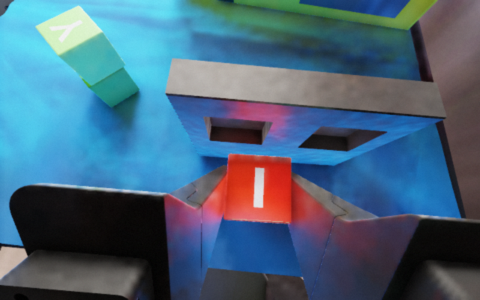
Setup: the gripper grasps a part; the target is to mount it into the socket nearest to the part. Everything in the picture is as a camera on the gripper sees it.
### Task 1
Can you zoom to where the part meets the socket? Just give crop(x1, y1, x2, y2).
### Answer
crop(170, 50, 370, 250)
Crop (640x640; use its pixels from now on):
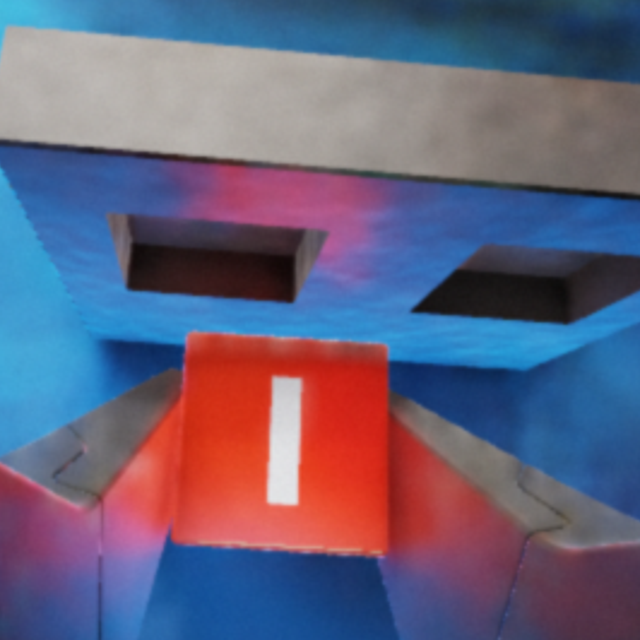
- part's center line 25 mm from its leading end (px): (271, 506)
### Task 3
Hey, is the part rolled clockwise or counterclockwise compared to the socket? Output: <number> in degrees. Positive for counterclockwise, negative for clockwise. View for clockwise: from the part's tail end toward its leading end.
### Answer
2
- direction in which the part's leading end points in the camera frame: [0.06, -0.97, 0.23]
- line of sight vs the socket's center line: 67°
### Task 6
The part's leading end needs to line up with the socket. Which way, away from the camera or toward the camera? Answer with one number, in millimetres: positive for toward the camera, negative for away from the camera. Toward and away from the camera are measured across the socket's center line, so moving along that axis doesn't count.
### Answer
0.4
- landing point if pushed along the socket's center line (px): (280, 269)
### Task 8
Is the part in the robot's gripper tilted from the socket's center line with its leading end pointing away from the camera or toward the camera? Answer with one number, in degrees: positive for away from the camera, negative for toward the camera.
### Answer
-4
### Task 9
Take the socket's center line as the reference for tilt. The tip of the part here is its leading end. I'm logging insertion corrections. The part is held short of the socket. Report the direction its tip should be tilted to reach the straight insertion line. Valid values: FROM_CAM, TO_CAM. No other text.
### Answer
FROM_CAM
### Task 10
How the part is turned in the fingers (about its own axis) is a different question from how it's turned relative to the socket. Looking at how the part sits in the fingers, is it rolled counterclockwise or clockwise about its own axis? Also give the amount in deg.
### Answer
0°
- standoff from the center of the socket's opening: 15.5 mm
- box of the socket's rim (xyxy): [104, 211, 331, 303]
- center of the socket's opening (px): (214, 264)
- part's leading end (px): (277, 353)
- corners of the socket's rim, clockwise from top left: (104, 211), (331, 230), (293, 303), (126, 290)
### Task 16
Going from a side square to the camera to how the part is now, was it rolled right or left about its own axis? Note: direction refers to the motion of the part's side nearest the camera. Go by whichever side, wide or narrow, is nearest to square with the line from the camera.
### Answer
right
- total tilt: 4°
